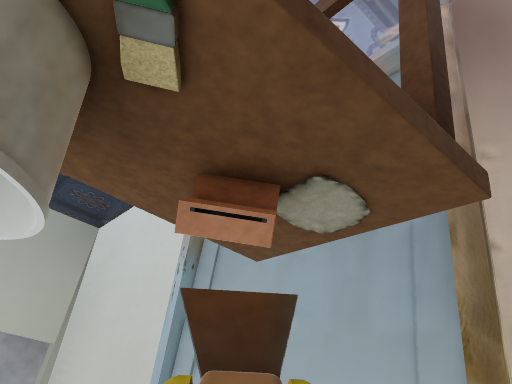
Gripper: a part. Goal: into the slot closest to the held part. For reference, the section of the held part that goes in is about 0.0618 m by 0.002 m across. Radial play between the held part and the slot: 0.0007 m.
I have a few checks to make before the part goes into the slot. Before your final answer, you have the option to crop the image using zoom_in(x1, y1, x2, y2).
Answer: zoom_in(60, 74, 370, 384)
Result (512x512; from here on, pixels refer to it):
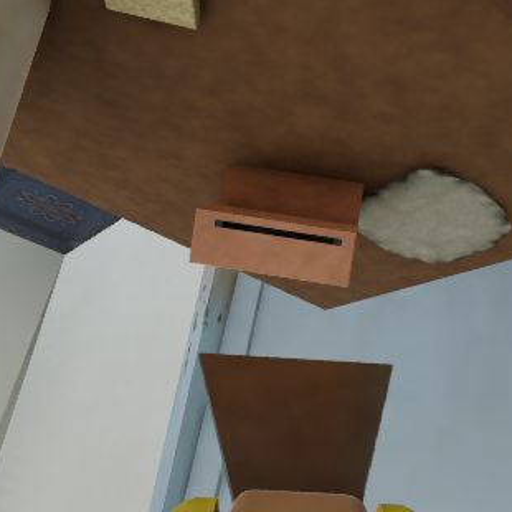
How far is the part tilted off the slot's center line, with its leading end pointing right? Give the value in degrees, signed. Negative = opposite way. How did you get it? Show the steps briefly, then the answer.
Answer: Leading end at (296, 361)
50 mm back along its center line: (296, 419)
If it were straight, that would be at (275, 417)
The difference has a component of 20.7 px right
At about 4.08 px/mm, that's 20.7 / 4.08 = 5.1 mm
Its tail end leans asin(5.1 / 50) = 6° that way, so its leading end points left
Final answer: -6
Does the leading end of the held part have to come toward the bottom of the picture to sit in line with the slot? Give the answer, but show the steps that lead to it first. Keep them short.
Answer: Leading end at (296, 361), slot at (277, 232)
Gap along the axis ≈ 158.8 mm
Pushed straight in, it lands at (325, 282)
Its miss has a component of 49.1 px toward the bottom of the picture
Scale that way ≈ 1.79 px/mm
Offset = 49.1 / 1.79 = 27.4 mm
Final answer: No
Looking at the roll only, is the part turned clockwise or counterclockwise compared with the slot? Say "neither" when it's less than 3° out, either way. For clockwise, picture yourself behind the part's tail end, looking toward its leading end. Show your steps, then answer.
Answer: Across its leading end, its midline runs from (199, 355) to (392, 366)
Matched to the slot, that would run from (200, 347) to (391, 374)
So it's rolled about 4° counterclockwise
Final answer: Counterclockwise
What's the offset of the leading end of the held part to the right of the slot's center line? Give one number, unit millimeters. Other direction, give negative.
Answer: 26.7
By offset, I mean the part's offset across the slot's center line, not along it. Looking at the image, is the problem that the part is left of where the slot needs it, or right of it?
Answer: It's right of it.
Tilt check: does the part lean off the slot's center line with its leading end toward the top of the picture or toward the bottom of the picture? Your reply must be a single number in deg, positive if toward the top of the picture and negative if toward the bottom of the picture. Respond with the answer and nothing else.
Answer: 1
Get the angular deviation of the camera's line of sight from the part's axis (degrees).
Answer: 16°
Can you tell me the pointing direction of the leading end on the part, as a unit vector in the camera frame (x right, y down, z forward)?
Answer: [-0.04, -0.04, 1.00]
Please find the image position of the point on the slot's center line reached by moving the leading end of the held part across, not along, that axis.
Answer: (213, 274)
